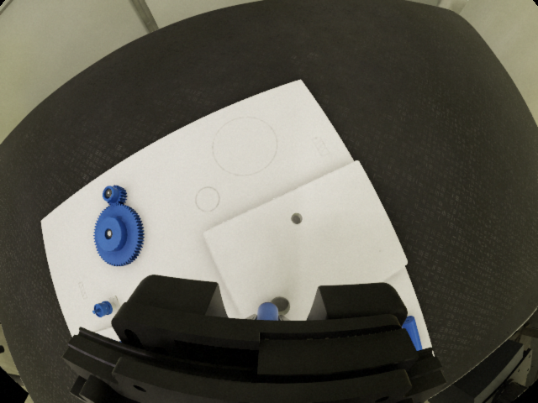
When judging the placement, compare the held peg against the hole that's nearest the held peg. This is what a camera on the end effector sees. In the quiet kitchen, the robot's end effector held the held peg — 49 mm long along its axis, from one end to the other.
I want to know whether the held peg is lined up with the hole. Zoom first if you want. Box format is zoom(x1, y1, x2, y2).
zoom(210, 250, 310, 350)
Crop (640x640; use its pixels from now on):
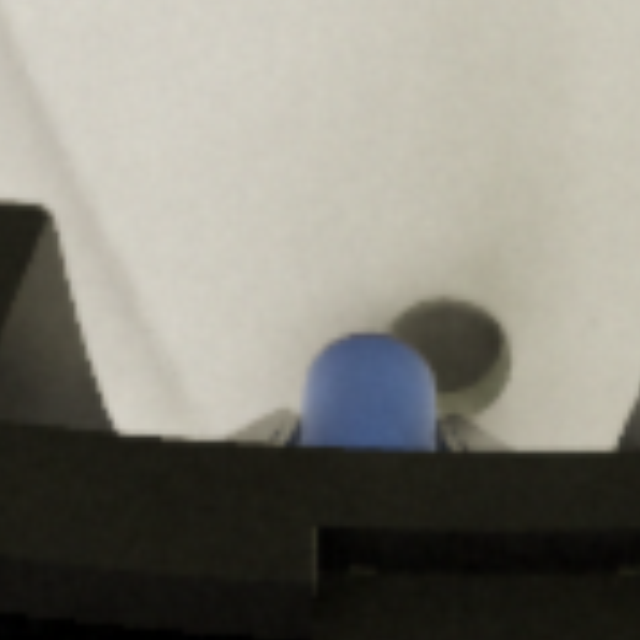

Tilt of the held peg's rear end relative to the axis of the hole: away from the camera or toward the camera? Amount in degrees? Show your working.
If it were straight, the held peg would be seen about 16° from end-on
It's seen about 23° from end-on
Its rear end leans 23 - 16 = 7° away from the camera, so its leading end points toward the camera
=> away, 7°

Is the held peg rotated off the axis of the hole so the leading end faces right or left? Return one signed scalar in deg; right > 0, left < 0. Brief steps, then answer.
Leading end at [369, 389]
10 mm back along its center line: [367, 422]
If it were straight, that would be at [367, 413]
The difference has a component of 0.1 px right
At about 8.61 px/mm, that's 0.1 / 8.61 = 0.0 mm
Its rear end leans asin(0.0 / 10) = 0° that way
=> 0

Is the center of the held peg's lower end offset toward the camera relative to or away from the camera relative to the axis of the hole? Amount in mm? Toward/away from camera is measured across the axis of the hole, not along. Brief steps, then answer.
Leading end at [369, 389], hole at [444, 361]
Gap along the axis ≈ 4.5 mm
Pushed straight in, it lands at [369, 380]
Its miss has a component of 17.4 px away from the camera
Scale that way ≈ 7.41 px/mm
Offset = 17.4 / 7.41 = 2.3 mm
=> away, 2.3 mm
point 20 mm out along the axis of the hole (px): [449, 406]
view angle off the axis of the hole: 15°
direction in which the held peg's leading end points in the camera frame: [0.01, 0.07, 1.00]
